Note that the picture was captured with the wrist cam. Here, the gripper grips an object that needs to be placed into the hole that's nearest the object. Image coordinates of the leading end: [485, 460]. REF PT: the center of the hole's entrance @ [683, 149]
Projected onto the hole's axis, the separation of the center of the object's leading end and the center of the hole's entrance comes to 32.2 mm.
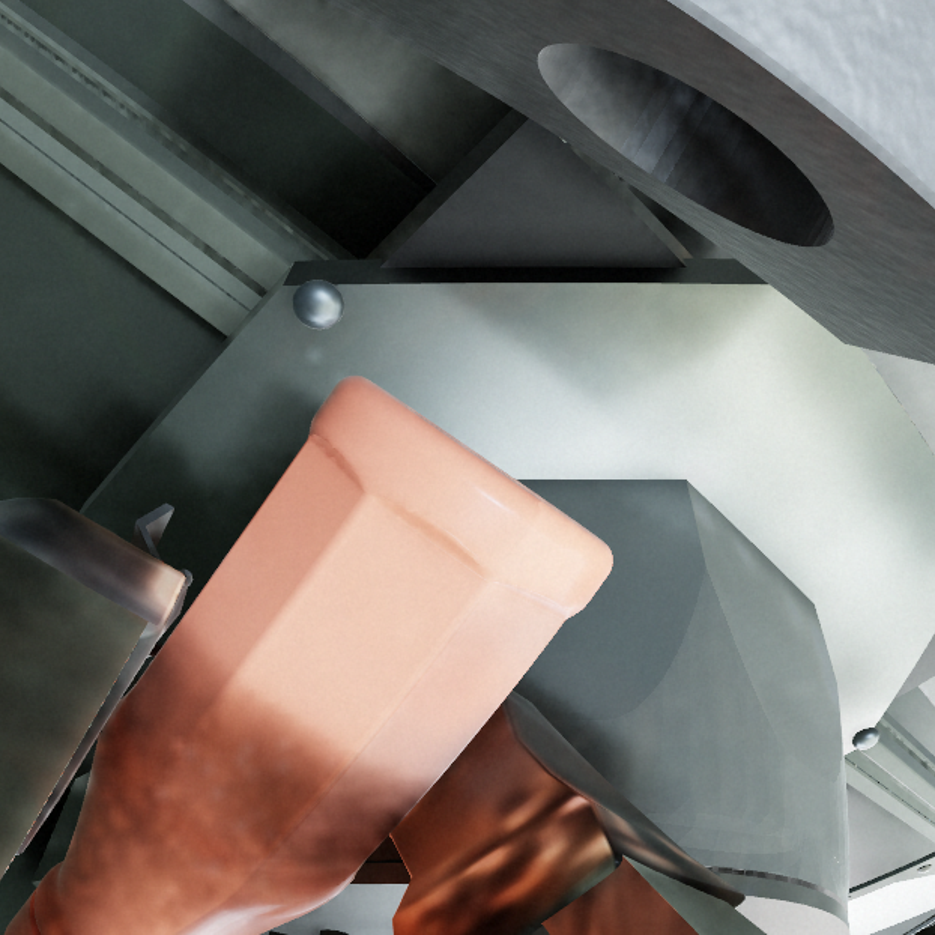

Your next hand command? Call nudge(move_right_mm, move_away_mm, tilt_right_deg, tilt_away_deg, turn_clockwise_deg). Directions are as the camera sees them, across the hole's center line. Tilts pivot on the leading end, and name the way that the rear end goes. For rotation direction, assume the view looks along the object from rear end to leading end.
nudge(0.0, 0.1, 0, 10, 0)
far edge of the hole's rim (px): [663, 183]
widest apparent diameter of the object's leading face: 330 px
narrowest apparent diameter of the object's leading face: 6 px
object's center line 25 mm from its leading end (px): [323, 681]
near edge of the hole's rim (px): [712, 98]
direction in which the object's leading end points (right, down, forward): [0.57, -0.82, -0.01]
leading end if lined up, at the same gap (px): [485, 460]
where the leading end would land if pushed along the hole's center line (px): [683, 149]
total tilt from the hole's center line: 10 degrees
